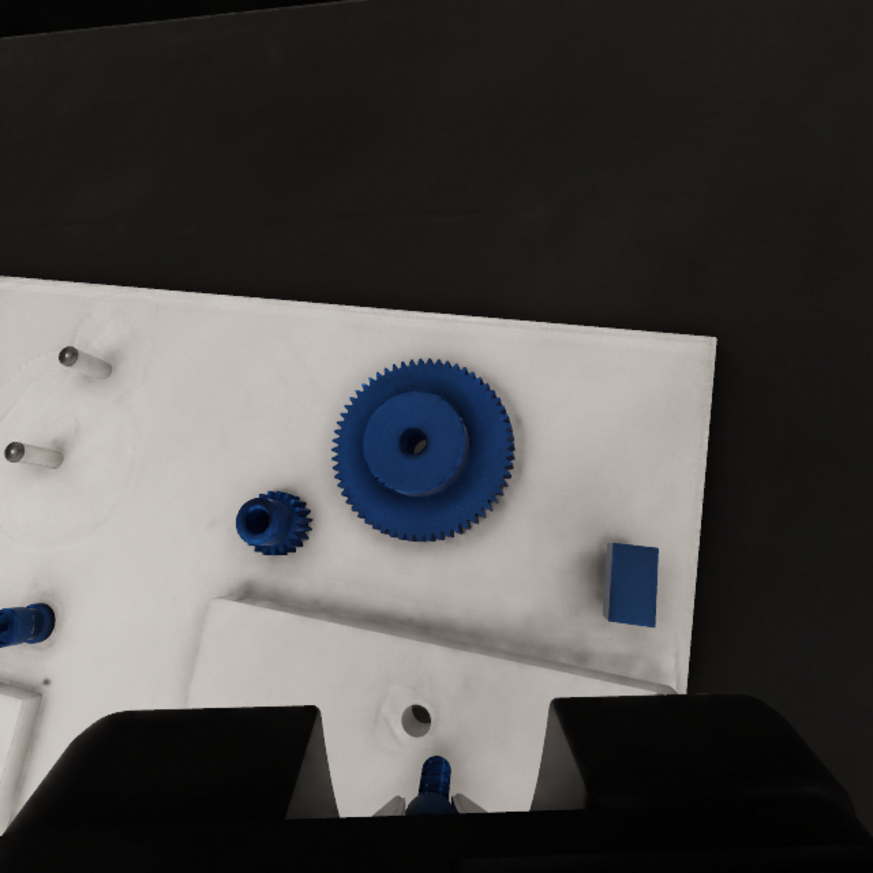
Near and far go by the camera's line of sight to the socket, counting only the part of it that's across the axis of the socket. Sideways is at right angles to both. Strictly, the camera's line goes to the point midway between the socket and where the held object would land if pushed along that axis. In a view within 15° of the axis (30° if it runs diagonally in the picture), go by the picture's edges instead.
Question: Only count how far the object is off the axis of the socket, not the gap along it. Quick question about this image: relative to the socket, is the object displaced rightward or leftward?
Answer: It's displaced rightward.
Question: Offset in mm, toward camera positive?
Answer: -5.3 mm
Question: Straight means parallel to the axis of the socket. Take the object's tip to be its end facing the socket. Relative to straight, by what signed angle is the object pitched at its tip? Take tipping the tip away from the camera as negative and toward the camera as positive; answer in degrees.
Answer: +7°
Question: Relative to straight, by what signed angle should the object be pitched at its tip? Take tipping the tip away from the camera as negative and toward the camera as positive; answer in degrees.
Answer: -7°
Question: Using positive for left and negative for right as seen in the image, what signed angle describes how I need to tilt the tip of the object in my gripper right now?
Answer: -11°
